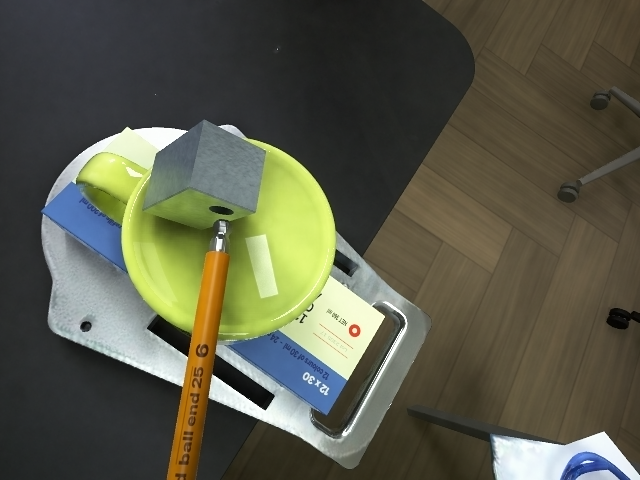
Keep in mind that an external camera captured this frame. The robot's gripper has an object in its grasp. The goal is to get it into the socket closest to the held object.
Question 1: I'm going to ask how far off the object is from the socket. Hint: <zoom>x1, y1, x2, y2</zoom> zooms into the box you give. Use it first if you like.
<zoom>150, 190, 280, 320</zoom>
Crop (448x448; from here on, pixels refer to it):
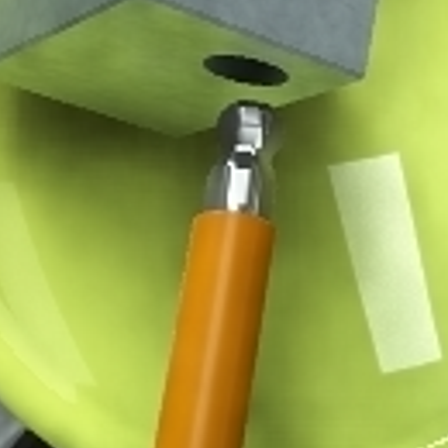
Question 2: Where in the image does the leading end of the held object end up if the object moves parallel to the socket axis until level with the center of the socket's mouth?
(260, 75)
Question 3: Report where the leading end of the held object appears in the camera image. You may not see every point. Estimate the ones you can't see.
(254, 108)
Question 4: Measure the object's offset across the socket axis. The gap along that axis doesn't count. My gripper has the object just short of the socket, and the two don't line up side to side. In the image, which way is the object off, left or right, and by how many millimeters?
Right, 1.5 mm
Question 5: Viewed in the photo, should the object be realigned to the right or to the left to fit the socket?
Left
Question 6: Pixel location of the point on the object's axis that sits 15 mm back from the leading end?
(229, 257)
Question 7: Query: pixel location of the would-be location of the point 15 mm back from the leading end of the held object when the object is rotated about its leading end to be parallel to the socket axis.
(225, 259)
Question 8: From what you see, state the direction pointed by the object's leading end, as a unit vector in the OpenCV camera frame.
[0.07, -0.93, 0.35]
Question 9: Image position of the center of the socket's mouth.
(245, 70)
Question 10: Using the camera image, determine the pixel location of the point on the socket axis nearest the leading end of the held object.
(239, 103)
